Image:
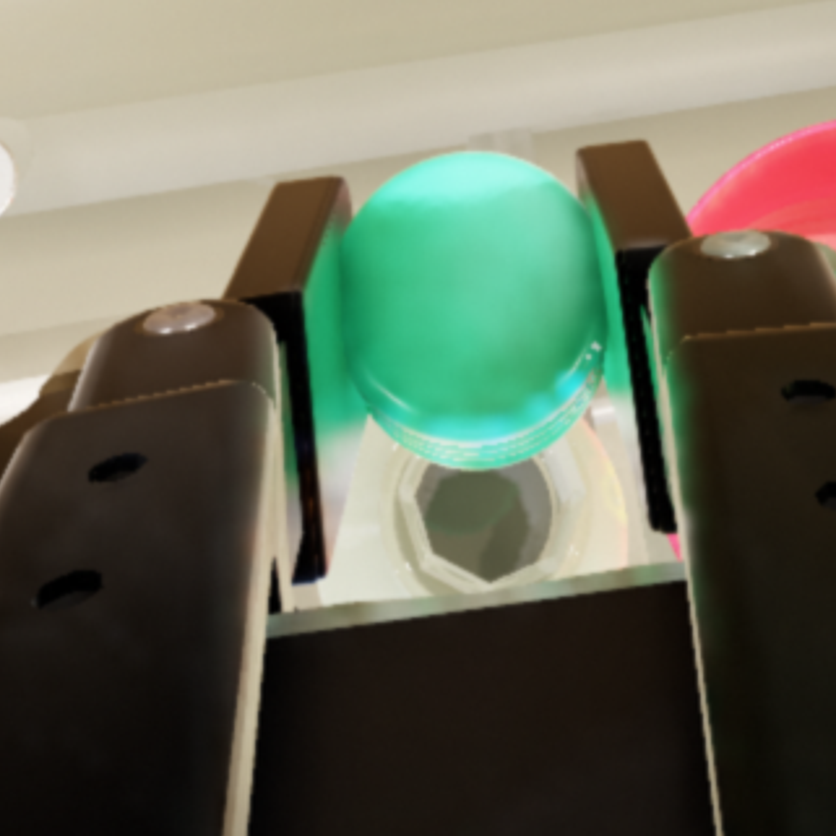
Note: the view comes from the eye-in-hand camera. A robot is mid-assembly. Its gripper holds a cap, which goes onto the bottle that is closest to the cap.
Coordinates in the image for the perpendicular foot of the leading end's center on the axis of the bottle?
(504, 468)
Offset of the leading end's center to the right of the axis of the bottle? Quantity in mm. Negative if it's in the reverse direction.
-2.6
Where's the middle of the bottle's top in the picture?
(492, 490)
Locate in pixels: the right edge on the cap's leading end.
(608, 329)
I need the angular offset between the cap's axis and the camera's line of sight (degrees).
14
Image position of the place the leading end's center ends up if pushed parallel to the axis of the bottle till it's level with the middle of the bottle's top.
(471, 369)
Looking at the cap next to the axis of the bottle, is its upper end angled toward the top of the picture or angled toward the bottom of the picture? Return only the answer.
Up
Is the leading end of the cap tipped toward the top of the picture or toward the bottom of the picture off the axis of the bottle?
Down
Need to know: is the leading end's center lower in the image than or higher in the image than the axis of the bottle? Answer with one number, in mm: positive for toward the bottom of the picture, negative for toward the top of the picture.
-12.5
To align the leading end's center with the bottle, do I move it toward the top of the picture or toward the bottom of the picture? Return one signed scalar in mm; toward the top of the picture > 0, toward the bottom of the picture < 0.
-12.5
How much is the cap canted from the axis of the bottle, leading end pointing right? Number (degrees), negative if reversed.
+5
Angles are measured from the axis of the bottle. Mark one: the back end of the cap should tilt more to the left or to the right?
right
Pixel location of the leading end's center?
(478, 330)
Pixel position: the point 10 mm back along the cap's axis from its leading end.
(473, 303)
